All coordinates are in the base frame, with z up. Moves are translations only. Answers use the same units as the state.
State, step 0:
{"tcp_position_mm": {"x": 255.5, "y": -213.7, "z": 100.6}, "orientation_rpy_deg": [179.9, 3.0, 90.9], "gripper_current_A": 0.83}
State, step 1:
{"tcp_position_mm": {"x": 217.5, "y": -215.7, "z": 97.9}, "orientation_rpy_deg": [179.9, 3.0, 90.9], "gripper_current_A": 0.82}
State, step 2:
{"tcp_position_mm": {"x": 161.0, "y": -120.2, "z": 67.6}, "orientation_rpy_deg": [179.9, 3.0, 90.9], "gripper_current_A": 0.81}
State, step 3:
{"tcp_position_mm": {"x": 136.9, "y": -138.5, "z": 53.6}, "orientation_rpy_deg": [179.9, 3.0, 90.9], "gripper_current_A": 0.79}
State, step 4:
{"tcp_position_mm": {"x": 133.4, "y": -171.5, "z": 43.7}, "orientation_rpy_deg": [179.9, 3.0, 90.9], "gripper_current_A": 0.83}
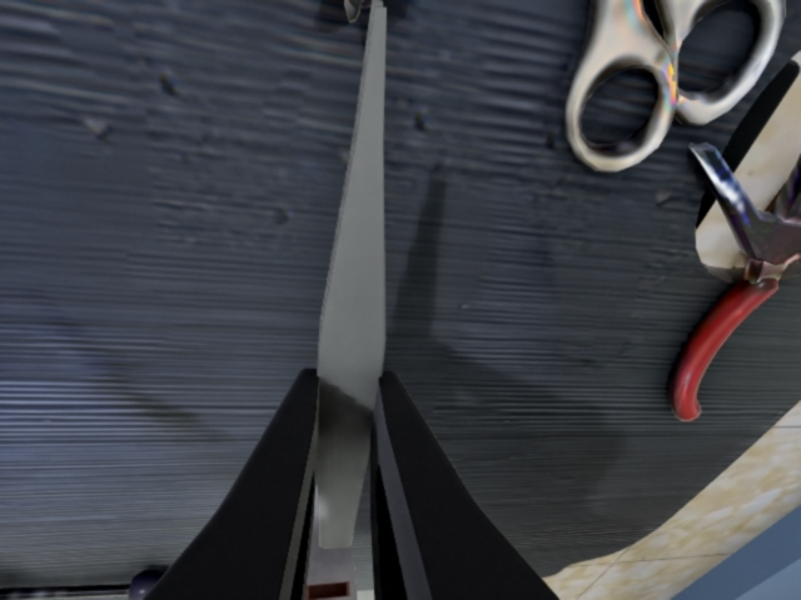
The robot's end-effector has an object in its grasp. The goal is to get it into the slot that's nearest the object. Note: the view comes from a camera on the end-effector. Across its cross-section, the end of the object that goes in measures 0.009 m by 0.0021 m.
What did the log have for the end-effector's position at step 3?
{"x": 136.9, "y": -138.5, "z": 53.6}
